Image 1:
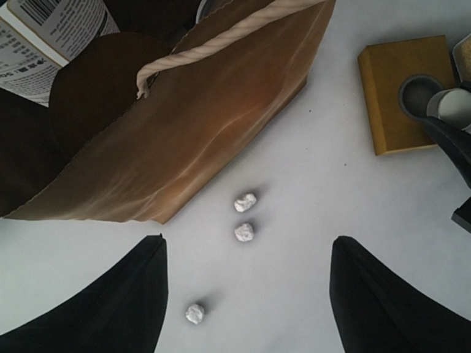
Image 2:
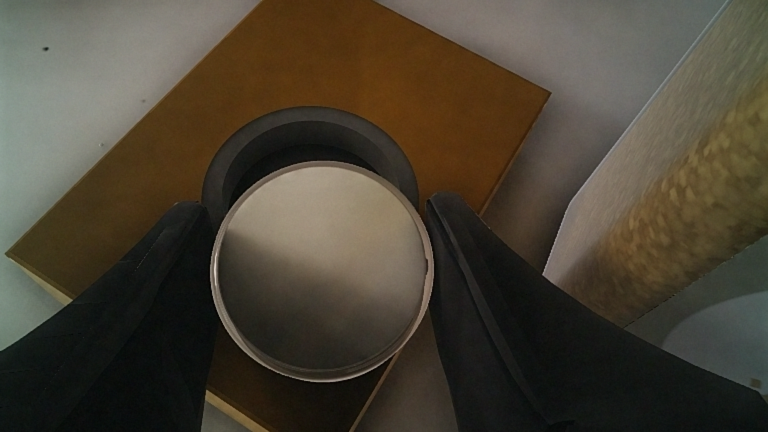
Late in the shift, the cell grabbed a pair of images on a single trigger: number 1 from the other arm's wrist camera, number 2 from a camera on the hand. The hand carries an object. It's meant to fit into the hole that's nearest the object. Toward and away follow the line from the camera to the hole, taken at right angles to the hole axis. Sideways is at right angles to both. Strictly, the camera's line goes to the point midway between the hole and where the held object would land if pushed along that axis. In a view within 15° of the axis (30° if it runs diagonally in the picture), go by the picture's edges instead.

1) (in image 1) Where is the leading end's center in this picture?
(446, 111)
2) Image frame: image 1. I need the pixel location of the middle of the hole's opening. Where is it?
(422, 97)
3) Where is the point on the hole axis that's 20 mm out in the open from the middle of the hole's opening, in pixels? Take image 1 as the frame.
(433, 91)
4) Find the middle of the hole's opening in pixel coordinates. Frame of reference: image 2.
(312, 193)
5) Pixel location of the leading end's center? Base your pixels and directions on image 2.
(325, 279)
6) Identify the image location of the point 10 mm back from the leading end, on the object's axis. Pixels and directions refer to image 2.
(324, 270)
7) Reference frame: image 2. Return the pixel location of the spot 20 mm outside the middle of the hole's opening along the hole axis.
(311, 143)
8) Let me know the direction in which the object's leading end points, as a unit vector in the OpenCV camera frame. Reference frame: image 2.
[-0.06, 0.27, 0.96]
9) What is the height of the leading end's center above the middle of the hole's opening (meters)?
0.0069
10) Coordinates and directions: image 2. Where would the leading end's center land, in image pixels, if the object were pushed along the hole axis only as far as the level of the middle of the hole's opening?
(325, 291)
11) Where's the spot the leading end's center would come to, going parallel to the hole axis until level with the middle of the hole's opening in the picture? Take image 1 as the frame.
(442, 113)
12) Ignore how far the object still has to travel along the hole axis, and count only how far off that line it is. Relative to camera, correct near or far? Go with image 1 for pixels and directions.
Near
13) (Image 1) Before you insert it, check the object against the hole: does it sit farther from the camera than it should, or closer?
Farther
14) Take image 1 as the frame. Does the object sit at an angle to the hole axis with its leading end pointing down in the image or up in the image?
Up
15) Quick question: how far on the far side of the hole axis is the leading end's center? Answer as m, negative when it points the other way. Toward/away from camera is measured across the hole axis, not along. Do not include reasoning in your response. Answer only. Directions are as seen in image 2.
-0.0234
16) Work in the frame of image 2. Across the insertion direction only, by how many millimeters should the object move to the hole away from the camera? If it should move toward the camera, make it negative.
+23.4 mm
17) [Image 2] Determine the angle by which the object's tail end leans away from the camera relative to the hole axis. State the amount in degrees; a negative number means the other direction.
-11
